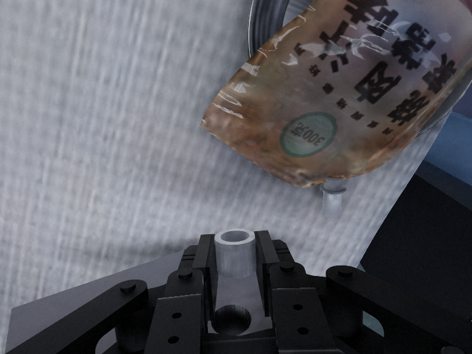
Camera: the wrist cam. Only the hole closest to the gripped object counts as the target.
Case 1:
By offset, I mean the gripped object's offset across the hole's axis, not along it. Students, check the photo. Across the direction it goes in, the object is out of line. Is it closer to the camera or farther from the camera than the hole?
Farther

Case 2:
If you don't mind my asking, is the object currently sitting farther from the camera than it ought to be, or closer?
farther

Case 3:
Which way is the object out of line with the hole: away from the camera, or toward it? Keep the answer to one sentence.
It is out of line away from the camera.

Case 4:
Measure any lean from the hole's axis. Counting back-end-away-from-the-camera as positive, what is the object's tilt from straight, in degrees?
9 degrees

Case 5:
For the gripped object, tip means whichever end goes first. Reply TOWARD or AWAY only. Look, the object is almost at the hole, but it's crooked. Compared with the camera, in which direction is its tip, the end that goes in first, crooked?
TOWARD

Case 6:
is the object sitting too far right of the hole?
yes
